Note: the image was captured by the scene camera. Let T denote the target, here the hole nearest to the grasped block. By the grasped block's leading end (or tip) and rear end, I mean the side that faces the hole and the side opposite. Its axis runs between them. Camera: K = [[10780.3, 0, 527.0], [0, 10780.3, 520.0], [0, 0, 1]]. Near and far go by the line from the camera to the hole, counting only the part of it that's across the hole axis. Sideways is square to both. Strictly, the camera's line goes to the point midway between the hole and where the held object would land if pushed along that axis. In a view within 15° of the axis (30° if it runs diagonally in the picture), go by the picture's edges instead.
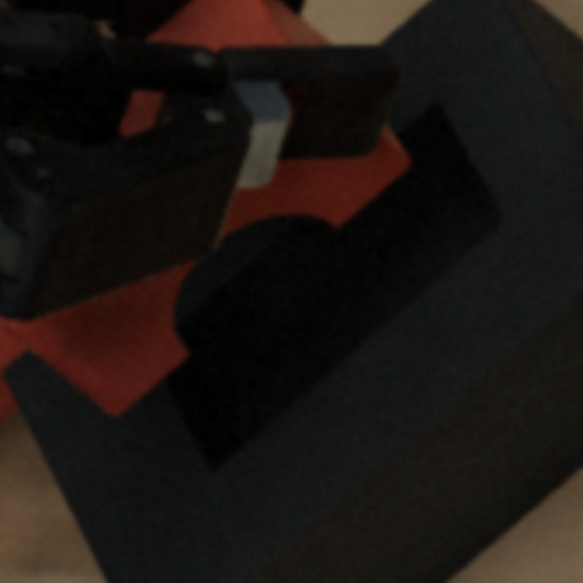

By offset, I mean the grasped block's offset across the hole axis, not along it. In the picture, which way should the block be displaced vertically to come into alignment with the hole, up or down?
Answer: Up
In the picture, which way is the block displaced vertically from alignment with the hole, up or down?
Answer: Down
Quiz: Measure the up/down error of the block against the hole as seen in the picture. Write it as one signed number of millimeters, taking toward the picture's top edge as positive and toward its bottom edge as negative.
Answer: -3.3 mm
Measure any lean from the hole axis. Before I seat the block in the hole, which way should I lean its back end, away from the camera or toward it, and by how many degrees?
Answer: Away from the camera, by 4 degrees.
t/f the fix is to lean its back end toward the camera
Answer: false
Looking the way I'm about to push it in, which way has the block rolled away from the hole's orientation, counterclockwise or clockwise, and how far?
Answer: Counterclockwise, 3°.
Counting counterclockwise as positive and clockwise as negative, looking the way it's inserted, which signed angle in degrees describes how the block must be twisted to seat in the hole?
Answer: -3°
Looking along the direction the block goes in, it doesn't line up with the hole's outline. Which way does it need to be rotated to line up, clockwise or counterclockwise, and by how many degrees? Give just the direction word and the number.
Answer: clockwise 3
